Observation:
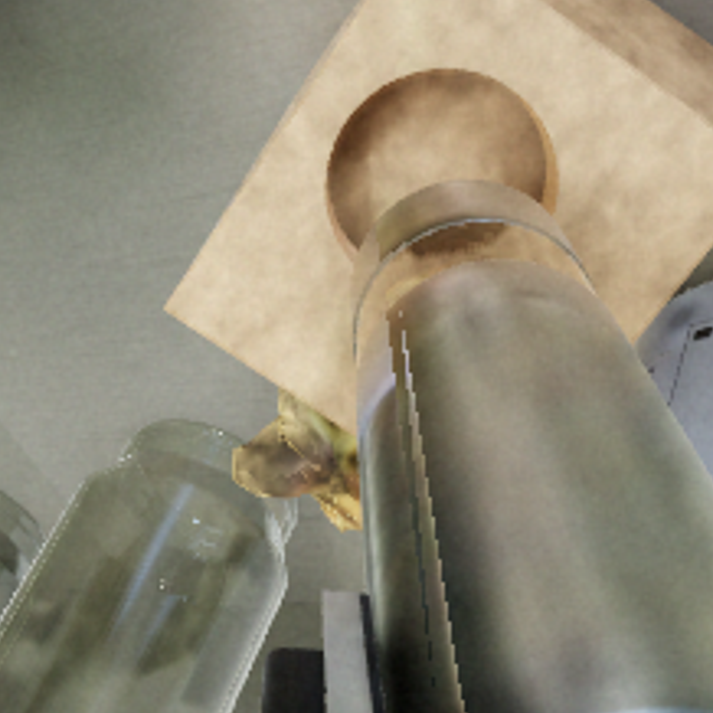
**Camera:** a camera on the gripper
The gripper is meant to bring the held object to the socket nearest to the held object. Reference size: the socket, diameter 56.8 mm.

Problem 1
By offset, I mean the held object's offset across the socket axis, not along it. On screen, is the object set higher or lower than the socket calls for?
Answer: lower

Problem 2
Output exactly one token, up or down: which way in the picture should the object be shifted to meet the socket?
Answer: up

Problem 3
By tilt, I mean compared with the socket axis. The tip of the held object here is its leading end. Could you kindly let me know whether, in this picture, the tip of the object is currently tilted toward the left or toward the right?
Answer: The tip is tilted toward the left.

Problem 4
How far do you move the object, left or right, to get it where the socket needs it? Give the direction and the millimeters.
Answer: 5.4 mm left

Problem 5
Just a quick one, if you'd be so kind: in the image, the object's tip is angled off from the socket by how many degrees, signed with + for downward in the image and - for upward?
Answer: -6°

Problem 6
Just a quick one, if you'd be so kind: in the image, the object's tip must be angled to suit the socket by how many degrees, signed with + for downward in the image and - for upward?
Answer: +6°
